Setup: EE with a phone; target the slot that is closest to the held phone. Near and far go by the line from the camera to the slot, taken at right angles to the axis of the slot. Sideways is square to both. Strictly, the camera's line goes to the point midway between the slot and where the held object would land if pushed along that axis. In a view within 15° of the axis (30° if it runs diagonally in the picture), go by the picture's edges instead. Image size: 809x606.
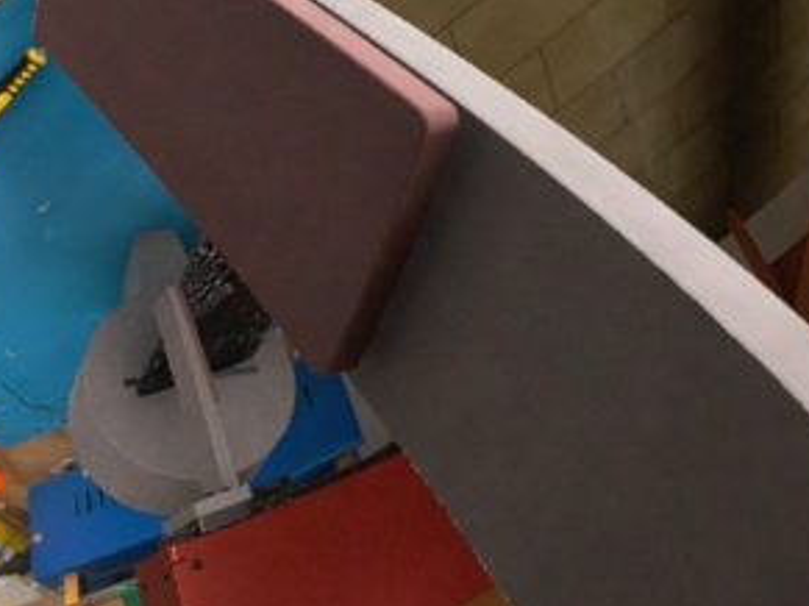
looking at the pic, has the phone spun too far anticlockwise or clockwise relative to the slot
anticlockwise

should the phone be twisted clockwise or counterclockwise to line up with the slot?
clockwise

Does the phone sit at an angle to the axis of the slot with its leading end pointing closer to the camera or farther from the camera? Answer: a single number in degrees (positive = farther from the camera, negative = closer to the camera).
1

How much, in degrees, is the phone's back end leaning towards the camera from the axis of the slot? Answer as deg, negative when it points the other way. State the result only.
1

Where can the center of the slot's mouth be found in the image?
[191, 376]

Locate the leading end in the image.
[194, 378]

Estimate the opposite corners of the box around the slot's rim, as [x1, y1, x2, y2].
[122, 364, 258, 387]

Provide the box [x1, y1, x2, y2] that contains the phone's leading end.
[138, 358, 247, 398]

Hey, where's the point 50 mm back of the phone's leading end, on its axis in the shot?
[222, 321]

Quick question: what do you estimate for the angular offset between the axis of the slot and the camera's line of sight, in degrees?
37°

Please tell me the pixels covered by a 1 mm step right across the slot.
1.8

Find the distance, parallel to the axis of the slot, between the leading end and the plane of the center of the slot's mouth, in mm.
1.1 mm

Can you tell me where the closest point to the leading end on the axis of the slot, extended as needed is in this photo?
[192, 375]

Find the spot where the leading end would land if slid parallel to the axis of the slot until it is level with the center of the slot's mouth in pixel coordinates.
[193, 379]
